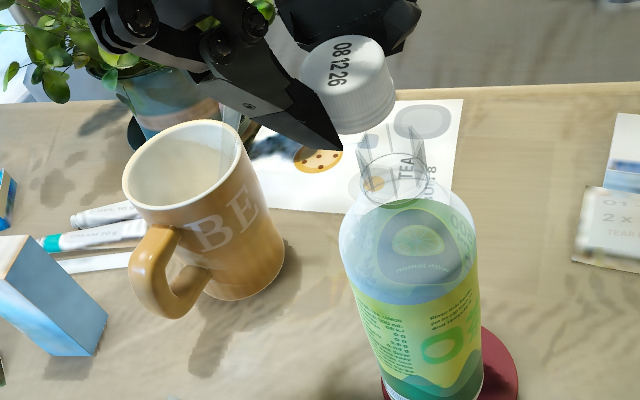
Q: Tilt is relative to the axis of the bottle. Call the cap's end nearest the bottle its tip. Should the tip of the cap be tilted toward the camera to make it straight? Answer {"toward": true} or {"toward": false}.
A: {"toward": true}

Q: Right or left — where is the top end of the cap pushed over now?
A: It is pushed over to the left.

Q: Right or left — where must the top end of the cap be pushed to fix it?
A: It must be pushed to the right.

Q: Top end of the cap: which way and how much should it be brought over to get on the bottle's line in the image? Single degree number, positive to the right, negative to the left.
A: 3°

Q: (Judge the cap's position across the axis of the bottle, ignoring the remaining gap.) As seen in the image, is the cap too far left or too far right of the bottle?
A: Too far left

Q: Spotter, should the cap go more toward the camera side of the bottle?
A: Yes

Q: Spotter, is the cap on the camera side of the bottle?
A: No

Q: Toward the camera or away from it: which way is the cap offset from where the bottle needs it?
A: Away
